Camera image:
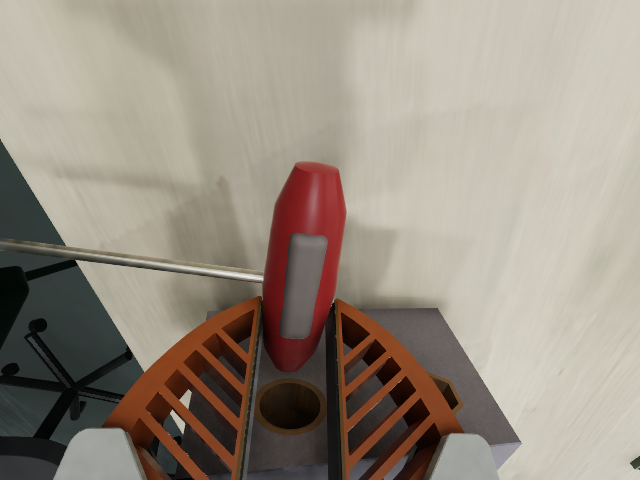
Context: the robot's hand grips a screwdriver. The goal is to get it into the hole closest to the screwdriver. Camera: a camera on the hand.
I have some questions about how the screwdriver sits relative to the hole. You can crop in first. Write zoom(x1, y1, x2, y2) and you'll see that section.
zoom(130, 120, 490, 480)
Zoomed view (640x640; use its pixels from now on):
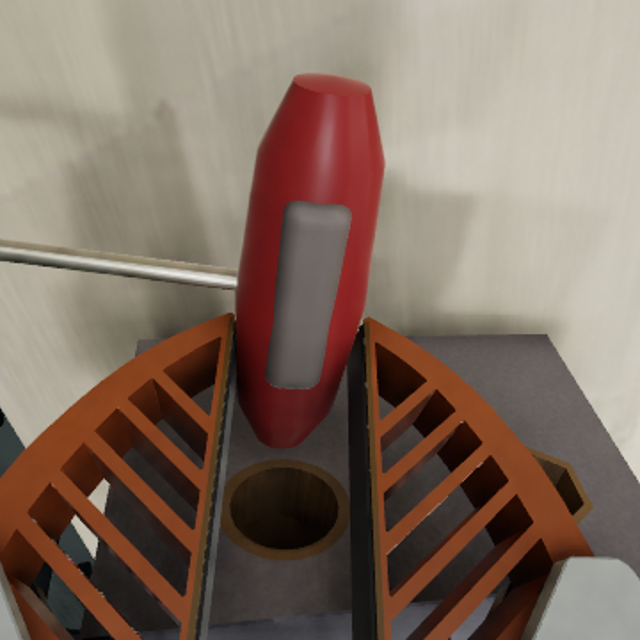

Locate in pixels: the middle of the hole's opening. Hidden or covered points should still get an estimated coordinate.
(284, 506)

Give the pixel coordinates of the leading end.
(280, 433)

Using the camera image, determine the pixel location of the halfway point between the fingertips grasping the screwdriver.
(290, 361)

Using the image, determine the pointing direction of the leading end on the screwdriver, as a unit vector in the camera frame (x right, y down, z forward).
[-0.15, 0.83, 0.53]

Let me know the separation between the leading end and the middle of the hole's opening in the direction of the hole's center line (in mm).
11.9

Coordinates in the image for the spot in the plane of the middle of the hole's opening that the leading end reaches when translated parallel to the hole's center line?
(276, 465)

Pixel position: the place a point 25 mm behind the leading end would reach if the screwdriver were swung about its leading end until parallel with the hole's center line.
(289, 357)

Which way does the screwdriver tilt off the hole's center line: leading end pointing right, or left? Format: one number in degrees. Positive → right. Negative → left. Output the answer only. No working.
-1

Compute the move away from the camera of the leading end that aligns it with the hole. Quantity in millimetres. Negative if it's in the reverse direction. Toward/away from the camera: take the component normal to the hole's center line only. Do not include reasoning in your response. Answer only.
-9.8

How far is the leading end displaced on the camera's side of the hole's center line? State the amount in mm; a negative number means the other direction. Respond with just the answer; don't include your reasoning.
-9.8

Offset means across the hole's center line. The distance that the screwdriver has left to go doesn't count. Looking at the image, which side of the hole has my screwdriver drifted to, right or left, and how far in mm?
Left, 3.1 mm

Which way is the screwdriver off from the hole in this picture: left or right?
left

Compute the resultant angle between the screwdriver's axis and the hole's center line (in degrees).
1
